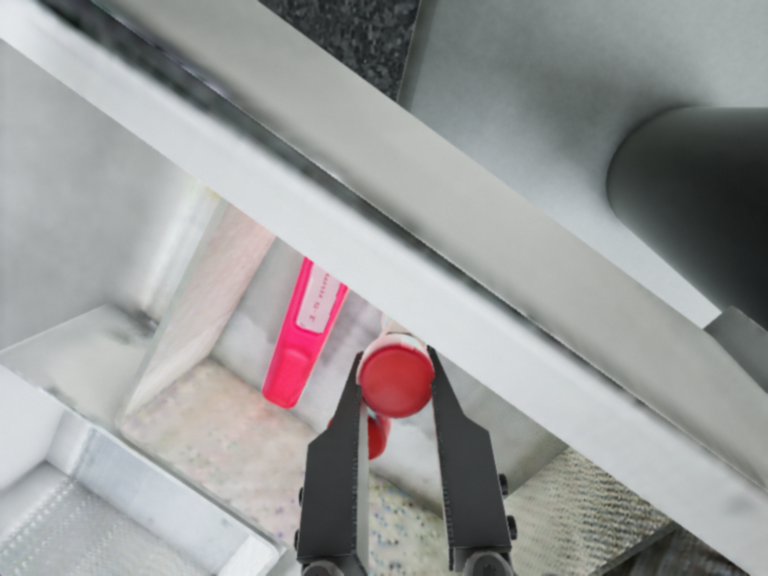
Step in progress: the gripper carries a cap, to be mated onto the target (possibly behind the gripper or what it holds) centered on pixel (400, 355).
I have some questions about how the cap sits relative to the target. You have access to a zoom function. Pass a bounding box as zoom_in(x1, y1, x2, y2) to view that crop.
zoom_in(350, 270, 480, 400)
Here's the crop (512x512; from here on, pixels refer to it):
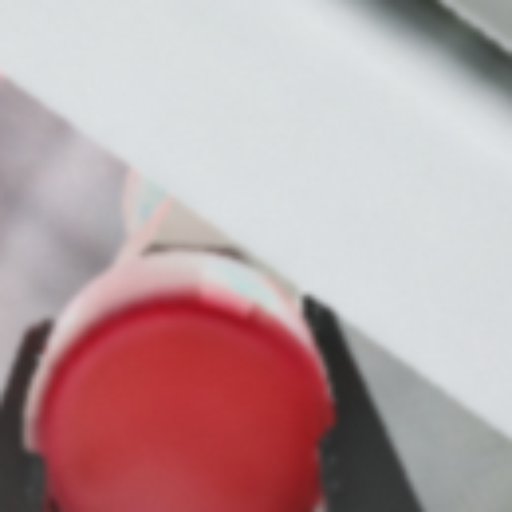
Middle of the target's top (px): x=198, y=335
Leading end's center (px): x=183, y=389
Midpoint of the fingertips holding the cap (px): x=179, y=317
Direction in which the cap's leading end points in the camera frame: [0.05, -0.12, 0.99]
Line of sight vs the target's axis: 31.6°
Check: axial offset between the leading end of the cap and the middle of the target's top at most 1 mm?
No
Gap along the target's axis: 8.1 mm
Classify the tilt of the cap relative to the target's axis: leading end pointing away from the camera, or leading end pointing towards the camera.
Away
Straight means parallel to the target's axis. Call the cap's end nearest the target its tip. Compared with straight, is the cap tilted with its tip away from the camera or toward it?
It's tilted with its tip away from the camera.
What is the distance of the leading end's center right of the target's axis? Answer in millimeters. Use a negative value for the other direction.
+0.4
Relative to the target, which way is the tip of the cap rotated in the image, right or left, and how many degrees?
Left, 4.3 degrees
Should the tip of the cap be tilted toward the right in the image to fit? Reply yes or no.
yes
